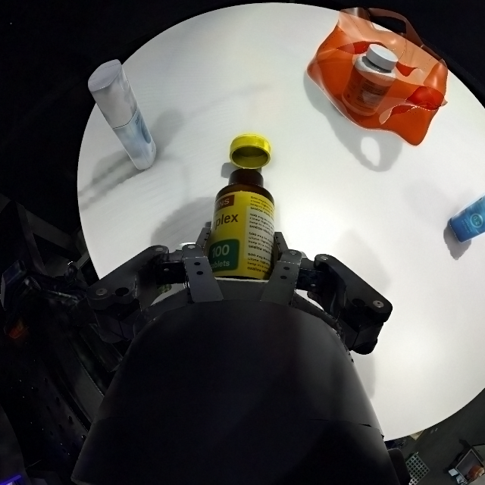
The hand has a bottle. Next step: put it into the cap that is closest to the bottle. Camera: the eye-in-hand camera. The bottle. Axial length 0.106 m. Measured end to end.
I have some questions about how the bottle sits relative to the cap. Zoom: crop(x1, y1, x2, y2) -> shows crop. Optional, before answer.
crop(160, 100, 380, 320)
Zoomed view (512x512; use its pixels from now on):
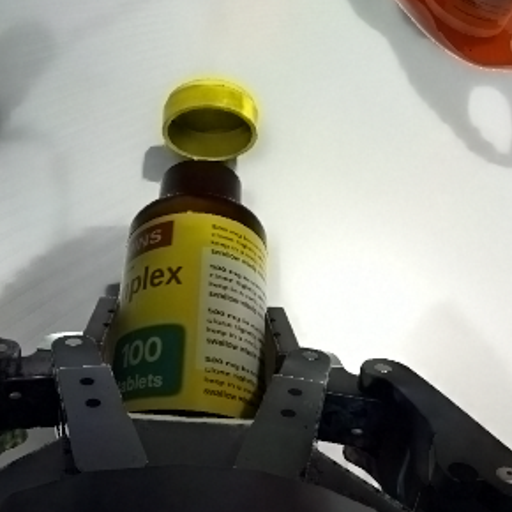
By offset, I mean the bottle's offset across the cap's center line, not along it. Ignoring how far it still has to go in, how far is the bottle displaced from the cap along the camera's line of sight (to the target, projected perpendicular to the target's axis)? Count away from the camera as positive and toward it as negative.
-4.6 mm
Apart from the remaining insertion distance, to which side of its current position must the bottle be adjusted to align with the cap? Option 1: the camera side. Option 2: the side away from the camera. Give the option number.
2
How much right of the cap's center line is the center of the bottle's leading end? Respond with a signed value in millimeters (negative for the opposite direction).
-2.2
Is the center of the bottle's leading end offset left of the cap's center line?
yes
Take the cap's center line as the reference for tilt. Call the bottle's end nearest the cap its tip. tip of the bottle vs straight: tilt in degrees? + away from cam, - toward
+11°
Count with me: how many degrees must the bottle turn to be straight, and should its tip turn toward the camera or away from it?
11 degrees, toward the camera.
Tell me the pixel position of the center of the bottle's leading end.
(200, 187)
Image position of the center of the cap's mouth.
(209, 134)
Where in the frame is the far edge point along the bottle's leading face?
(199, 212)
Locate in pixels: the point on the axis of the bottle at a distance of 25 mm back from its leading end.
(197, 239)
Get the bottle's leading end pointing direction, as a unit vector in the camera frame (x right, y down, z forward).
[0.06, -0.89, 0.46]
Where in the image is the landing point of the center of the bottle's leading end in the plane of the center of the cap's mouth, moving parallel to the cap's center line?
(204, 127)
